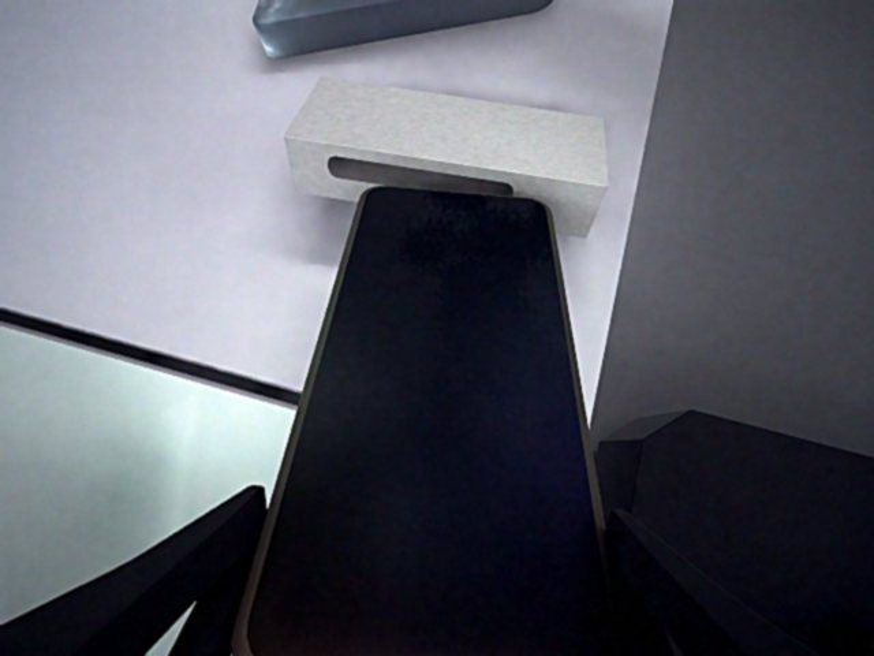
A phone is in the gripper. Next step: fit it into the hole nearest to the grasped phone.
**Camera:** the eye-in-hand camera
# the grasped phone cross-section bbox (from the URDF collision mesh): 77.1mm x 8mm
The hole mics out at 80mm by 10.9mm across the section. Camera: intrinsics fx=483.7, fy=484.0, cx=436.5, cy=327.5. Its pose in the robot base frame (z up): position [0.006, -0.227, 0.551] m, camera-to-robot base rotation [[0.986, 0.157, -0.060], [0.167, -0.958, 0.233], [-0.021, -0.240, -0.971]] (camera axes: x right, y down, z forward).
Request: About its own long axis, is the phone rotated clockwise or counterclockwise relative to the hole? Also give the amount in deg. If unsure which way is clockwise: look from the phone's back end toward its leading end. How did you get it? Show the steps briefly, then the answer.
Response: Across its leading end, its midline runs from (374, 189) to (537, 203)
Matched to the hole, that would run from (374, 188) to (537, 204)
So it's rolled about 1° counterclockwise
Answer: Counterclockwise, 1 degree
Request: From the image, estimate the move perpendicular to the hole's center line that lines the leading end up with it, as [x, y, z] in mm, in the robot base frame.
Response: [-16.8, -0.3, -0.7]
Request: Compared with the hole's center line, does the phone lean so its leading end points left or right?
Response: Left
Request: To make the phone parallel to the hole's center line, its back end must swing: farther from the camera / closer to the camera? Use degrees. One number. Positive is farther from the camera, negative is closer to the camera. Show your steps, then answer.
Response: Leading end at (456, 196)
50 mm back along its center line: (451, 279)
If it were straight, that would be at (436, 286)
The difference has a component of 10.2 px closer to the camera
At about 1.94 px/mm, that's 10.2 / 1.94 = 5.3 mm
Its back end leans asin(5.3 / 50) = 6° that way, so its leading end points farther from the camera
Answer: 6
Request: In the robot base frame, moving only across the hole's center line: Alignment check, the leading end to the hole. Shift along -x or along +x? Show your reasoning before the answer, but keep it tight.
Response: Move right ≈ -16.5 mm, along [0.99, -0.06, -0.15]
Move farther from the camera ≈ 3.5 mm, along [-0.16, -0.38, -0.91]
x: -16.5 × 0.99 + 3.5 × -0.16 = -16.9 mm
Answer: -x
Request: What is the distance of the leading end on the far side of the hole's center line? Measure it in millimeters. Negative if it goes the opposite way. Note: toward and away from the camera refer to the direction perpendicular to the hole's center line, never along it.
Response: -3.5
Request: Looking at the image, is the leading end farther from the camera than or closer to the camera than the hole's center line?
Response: Closer
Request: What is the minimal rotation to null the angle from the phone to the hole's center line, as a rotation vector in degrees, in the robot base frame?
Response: [5, -2, -5]
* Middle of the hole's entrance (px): (419, 180)
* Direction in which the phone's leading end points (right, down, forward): [0.06, -0.74, 0.67]
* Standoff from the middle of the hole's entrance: 8.4 mm
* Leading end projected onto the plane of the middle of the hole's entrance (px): (459, 184)
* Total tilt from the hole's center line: 8 degrees
